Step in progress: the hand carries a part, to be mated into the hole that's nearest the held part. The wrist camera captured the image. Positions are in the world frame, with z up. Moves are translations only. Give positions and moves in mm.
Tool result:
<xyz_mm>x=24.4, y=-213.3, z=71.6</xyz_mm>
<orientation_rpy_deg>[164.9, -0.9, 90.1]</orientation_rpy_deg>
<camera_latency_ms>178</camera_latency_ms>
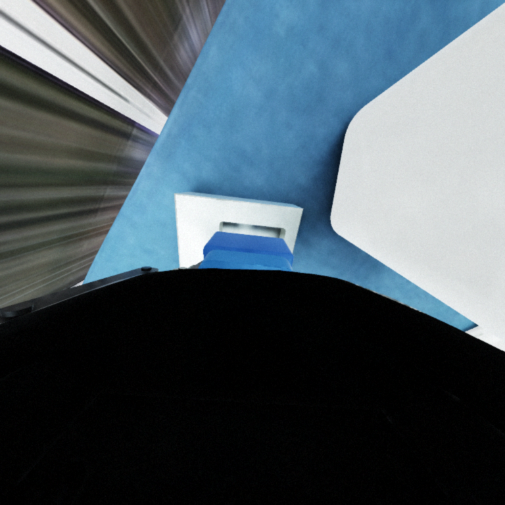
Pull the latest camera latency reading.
178 ms

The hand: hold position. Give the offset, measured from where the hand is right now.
x=0.0, y=0.0, z=0.0
